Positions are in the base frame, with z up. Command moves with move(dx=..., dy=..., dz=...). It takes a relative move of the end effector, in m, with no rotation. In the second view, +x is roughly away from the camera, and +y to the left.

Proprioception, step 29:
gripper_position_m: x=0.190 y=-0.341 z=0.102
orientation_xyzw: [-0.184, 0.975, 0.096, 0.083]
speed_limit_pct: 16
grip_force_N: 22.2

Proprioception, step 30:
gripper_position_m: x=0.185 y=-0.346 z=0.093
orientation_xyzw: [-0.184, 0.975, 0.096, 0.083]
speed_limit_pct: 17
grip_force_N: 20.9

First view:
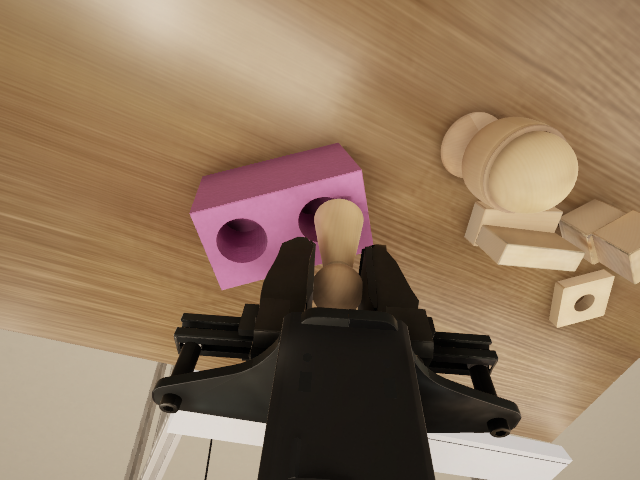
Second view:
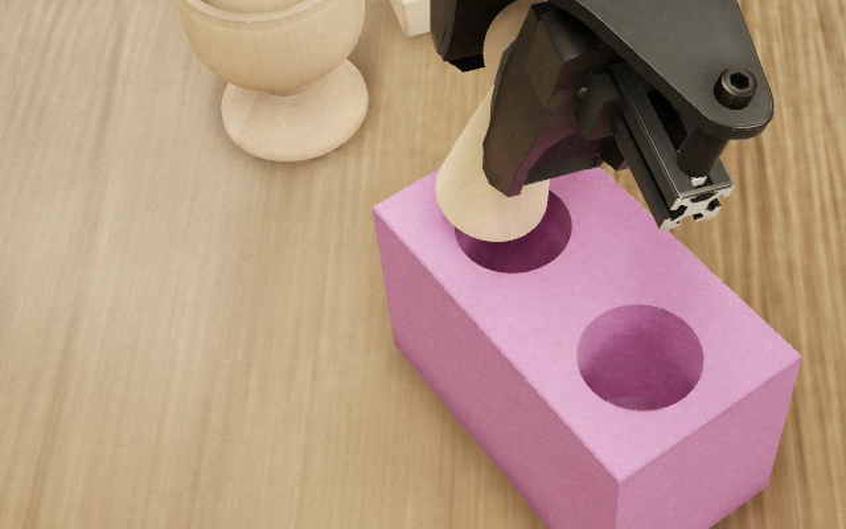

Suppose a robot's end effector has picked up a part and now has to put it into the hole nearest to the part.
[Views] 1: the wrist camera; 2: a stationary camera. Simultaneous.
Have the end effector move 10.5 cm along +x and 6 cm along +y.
move(dx=0.105, dy=0.060, dz=0.000)

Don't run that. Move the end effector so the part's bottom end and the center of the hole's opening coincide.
move(dx=-0.006, dy=-0.004, dz=-0.004)
